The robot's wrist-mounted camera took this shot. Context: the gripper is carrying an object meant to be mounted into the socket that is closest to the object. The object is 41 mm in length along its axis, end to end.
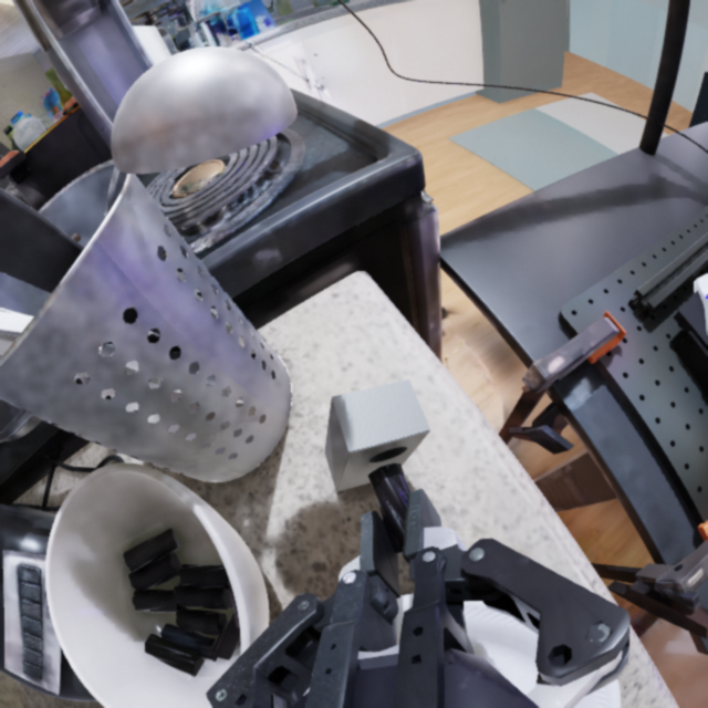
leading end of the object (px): [383, 468]
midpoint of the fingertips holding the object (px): [403, 517]
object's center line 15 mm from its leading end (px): [394, 497]
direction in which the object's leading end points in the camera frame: [-0.29, -0.81, 0.51]
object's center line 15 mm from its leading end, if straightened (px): [394, 497]
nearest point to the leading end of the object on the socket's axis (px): [391, 463]
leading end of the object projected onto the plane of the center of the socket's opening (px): [381, 460]

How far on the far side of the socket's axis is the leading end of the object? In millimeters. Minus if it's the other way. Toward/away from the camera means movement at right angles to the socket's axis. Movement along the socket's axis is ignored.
5.1

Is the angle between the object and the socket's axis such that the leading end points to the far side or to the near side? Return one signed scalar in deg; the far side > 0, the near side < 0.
0.0
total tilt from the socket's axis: 0.1°
